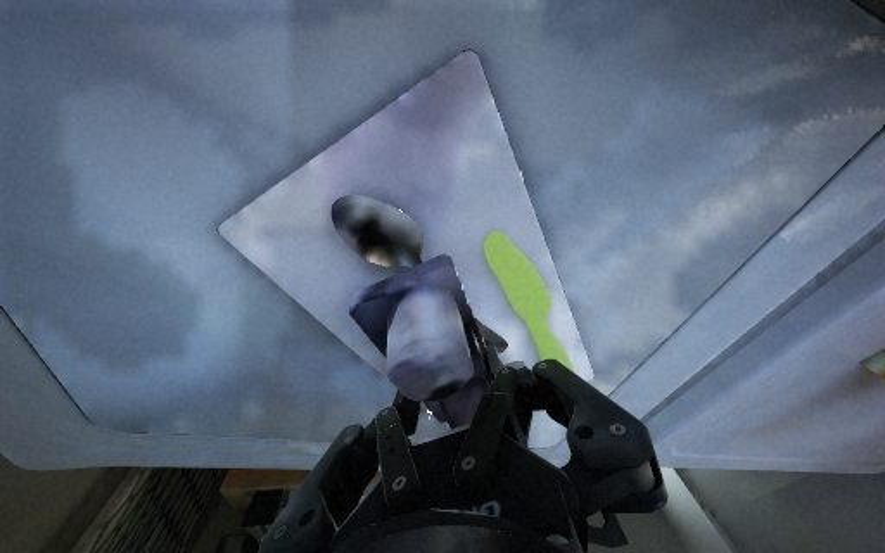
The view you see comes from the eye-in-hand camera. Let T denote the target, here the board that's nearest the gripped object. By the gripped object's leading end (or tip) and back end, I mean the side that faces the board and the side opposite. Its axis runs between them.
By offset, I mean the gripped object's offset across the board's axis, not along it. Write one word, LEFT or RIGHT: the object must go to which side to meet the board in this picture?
RIGHT
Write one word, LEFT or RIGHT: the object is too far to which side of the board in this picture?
LEFT
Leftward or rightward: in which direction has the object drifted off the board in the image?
Leftward
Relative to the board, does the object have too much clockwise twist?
Yes.
